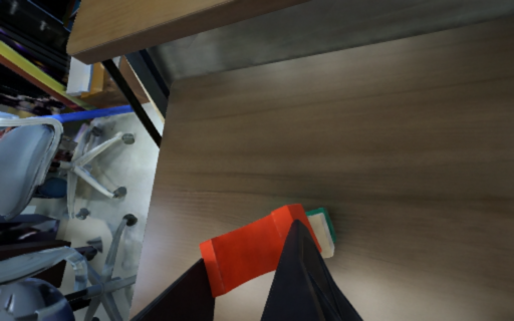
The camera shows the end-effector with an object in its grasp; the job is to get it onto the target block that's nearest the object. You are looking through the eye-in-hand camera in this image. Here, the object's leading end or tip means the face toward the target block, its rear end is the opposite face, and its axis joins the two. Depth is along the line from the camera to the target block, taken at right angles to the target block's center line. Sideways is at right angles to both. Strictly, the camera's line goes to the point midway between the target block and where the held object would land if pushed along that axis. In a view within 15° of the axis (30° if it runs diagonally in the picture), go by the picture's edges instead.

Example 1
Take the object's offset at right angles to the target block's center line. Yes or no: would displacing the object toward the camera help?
Yes
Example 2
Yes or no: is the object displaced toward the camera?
No
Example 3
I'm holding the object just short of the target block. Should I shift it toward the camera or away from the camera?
I should shift it toward the camera.
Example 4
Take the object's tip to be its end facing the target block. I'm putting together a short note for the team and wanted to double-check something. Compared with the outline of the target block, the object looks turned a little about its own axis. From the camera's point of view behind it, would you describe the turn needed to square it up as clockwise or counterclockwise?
Clockwise
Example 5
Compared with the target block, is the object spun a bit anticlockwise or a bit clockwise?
anticlockwise
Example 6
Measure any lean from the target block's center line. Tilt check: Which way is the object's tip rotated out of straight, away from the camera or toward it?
The tip is rotated 4° toward the camera.
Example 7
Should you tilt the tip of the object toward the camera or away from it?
away
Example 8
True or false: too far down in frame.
False
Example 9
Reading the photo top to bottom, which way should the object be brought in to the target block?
Toward the bottom
